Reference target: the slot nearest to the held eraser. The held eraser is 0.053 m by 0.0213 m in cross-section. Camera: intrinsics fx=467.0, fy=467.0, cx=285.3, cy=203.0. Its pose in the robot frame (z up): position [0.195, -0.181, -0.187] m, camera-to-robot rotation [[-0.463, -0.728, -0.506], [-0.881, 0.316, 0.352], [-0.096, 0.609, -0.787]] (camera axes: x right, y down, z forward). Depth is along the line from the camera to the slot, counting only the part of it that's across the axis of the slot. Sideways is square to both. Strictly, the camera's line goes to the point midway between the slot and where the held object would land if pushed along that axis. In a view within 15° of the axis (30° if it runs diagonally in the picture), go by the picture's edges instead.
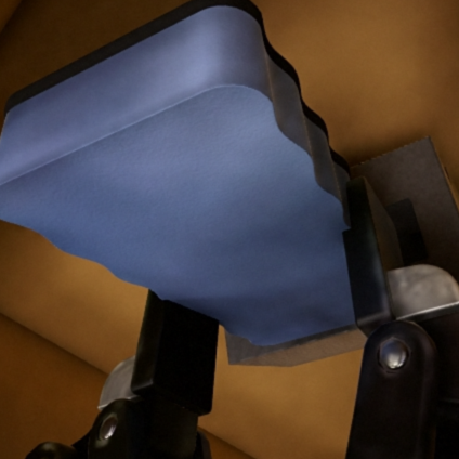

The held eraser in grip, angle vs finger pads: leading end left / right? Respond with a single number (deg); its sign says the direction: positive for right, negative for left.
-4.7
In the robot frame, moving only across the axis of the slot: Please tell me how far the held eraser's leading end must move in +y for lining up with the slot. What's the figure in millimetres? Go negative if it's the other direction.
-8
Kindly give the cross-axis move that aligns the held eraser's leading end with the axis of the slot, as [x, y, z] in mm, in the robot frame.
[8.1, -8.4, -13.5]
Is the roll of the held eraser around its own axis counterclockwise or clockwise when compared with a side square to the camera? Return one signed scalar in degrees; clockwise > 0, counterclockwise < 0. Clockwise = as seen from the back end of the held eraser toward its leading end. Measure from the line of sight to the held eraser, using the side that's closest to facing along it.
34.7
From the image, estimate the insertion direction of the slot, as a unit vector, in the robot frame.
[-0.86, 0.00, -0.52]
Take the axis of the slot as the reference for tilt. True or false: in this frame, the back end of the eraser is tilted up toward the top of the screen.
True
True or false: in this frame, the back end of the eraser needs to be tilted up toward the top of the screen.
False
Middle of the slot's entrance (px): (345, 251)
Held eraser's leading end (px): (326, 299)
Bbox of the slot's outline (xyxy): [274, 197, 430, 302]
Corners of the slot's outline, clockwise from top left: (274, 246), (410, 197), (430, 257), (284, 302)
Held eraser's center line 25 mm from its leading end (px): (298, 273)
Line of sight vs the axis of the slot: 23.6°
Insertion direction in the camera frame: [0.45, 0.31, 0.84]
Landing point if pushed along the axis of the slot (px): (332, 301)
